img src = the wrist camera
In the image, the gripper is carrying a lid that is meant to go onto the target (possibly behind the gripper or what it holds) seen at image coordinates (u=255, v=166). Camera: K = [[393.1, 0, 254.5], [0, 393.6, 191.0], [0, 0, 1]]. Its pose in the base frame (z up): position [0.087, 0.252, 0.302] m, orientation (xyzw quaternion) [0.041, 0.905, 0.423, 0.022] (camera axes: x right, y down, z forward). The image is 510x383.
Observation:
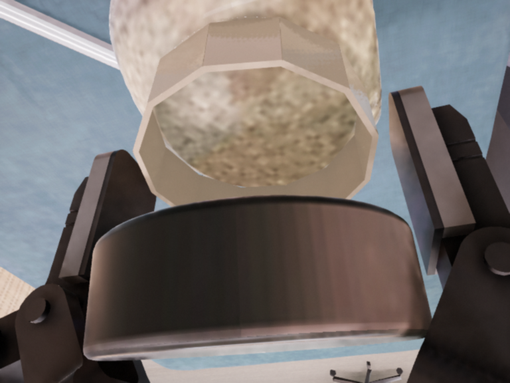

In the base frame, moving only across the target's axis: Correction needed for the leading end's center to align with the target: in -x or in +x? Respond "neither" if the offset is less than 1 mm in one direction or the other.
neither
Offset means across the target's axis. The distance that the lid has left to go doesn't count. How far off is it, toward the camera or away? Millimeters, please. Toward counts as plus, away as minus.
-4.7 mm
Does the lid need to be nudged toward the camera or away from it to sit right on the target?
Toward it
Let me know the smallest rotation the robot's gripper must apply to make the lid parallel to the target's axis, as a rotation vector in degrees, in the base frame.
[17, 2, 0]
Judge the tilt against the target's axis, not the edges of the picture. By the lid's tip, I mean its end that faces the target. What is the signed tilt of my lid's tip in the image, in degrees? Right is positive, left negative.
-4°
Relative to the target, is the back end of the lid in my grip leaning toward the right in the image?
Yes
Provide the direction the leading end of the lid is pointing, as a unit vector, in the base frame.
[0.04, -0.29, -0.96]
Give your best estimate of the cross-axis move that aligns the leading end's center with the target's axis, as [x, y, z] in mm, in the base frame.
[-0.8, -4.6, 0.0]
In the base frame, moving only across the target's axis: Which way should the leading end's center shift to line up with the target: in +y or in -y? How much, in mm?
4.6 mm -y
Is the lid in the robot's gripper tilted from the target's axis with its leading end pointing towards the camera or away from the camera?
towards
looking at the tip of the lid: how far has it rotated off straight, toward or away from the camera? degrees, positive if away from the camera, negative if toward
-17°
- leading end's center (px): (253, 250)
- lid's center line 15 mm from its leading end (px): (258, 322)
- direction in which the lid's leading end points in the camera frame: [-0.06, -0.92, 0.39]
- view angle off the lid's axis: 75 degrees
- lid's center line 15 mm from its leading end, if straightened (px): (253, 316)
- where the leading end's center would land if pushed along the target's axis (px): (254, 179)
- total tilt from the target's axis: 17 degrees
